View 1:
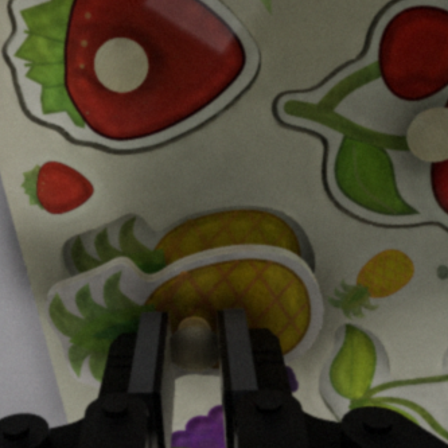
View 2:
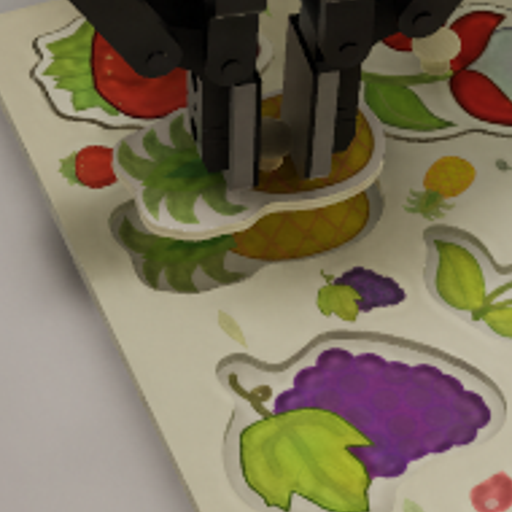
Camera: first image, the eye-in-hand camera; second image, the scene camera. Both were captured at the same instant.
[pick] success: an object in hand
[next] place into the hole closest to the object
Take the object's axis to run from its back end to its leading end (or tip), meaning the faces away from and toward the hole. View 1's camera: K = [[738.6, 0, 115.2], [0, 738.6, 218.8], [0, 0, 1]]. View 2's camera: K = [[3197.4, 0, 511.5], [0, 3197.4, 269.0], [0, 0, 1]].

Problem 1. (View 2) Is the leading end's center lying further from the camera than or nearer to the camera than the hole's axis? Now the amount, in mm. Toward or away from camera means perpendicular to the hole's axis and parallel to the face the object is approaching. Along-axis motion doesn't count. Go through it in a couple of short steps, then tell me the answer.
View 2: leading end at (253, 161), hole at (251, 218)
View 1: leading end at (184, 313), hole at (186, 277)
Let g be the gap along the axis, d the offset away from view 2's camera, and s the offset to the right in view 2
s ≈ 0.8 mm
In view 2 it looks 14.2 mm out along the axis: 0.69 g + 0.73 d = 14.2
In view 1 it looks 9.1 mm out along the axis: 0.45 g - 0.89 d + 0.02 s = 9.1
Solving: g = 20.4 mm, d = 0.1 mm
Final answer: further, 0.1 mm
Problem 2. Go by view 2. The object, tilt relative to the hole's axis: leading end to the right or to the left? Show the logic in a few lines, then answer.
Leading end at (253, 161)
10 mm back along its center line: (255, 135)
If it were straight, that would be at (252, 133)
The difference has a component of 3.6 px to the right
At about 4.07 px/mm, that's 3.6 / 4.07 = 0.9 mm
Its back end leans asin(0.9 / 10) = 5° that way, so its leading end points to the left
Final answer: left
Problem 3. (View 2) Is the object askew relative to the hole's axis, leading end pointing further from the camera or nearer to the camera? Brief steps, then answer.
If it were straight, the object would be seen about 45° from end-on
It's seen about 40° from end-on
Its back end leans 45 - 40 = 5° nearer to the camera, so its leading end points further from the camera
Final answer: further
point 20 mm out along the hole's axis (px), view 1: (180, 312)
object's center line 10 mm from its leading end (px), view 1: (183, 337)
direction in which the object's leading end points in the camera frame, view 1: [0.09, -0.46, 0.88]
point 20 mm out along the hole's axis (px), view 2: (249, 163)
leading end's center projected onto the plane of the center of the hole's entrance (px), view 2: (255, 217)
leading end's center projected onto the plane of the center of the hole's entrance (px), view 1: (189, 277)
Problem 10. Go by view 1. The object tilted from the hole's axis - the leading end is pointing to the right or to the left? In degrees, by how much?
left, 5°
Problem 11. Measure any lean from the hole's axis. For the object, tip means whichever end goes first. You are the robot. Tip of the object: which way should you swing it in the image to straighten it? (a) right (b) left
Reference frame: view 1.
a
